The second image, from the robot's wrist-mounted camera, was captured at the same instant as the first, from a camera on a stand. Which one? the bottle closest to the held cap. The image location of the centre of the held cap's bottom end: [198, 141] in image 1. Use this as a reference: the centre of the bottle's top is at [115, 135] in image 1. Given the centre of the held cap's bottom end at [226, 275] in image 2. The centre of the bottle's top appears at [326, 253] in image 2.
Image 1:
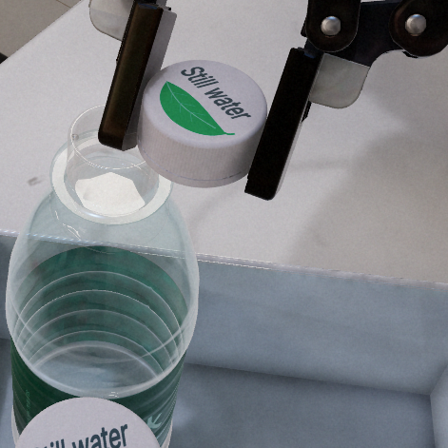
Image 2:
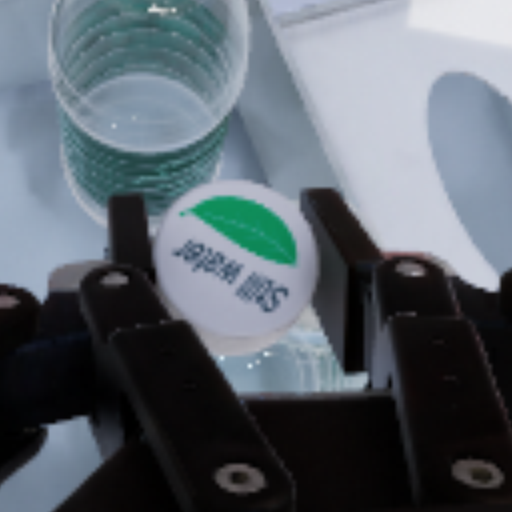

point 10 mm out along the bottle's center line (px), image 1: [117, 109]
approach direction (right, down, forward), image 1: [-0.03, 0.65, 0.76]
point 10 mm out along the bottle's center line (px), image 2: [337, 239]
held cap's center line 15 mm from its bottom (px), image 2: [236, 255]
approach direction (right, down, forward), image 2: [0.04, 0.39, 0.92]
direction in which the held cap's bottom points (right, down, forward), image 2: [0.03, 0.38, 0.92]
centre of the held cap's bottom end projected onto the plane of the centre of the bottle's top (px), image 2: [224, 278]
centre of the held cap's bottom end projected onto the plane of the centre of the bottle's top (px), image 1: [197, 148]

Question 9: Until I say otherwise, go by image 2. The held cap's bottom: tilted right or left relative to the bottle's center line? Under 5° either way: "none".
none

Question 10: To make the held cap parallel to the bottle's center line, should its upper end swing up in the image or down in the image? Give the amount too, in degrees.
0°

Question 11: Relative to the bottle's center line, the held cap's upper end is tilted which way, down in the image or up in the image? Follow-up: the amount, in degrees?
0°

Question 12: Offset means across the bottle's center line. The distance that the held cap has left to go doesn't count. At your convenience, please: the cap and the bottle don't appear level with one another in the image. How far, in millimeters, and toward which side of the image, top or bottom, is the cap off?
Toward the bottom, 5.3 mm

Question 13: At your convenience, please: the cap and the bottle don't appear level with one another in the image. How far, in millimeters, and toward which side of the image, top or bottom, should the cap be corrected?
Toward the top, 5.3 mm
